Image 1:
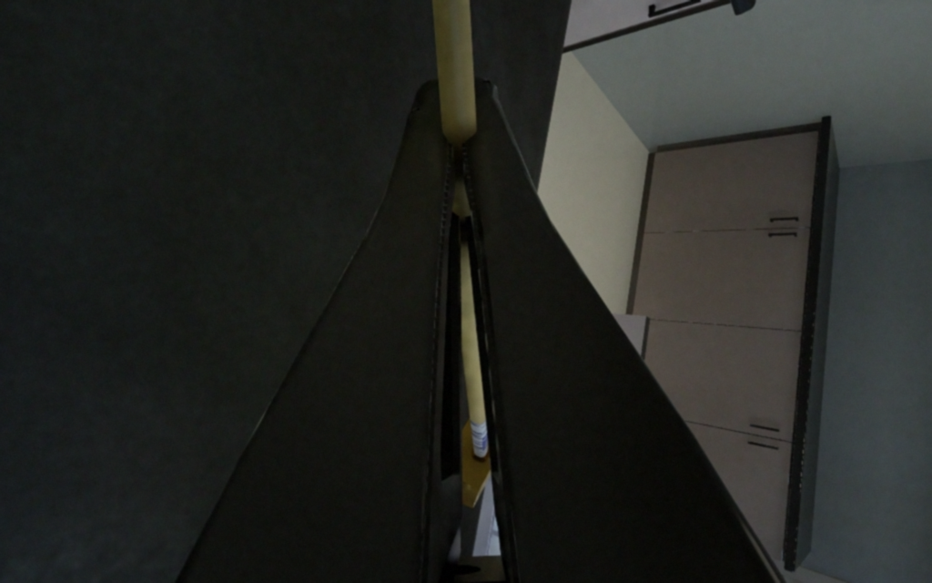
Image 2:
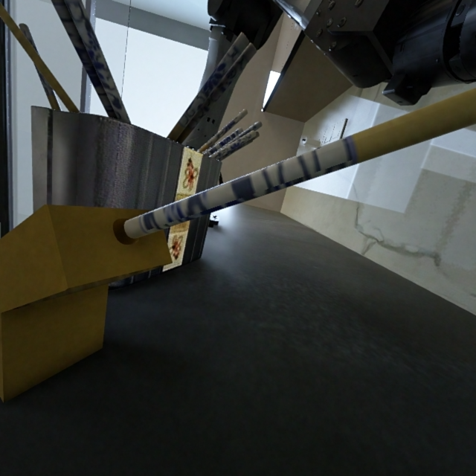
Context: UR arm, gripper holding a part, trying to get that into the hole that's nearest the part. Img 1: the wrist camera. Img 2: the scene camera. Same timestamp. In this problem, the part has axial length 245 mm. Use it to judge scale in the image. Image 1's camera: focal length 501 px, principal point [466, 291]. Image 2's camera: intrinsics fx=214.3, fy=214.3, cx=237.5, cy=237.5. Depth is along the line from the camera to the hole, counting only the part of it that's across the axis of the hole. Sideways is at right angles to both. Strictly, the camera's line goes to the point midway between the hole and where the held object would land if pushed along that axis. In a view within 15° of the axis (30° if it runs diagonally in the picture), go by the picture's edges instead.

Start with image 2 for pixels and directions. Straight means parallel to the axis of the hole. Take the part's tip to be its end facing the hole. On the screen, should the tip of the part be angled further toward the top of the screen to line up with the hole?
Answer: No
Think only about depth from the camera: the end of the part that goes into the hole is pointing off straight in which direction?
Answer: Toward the camera
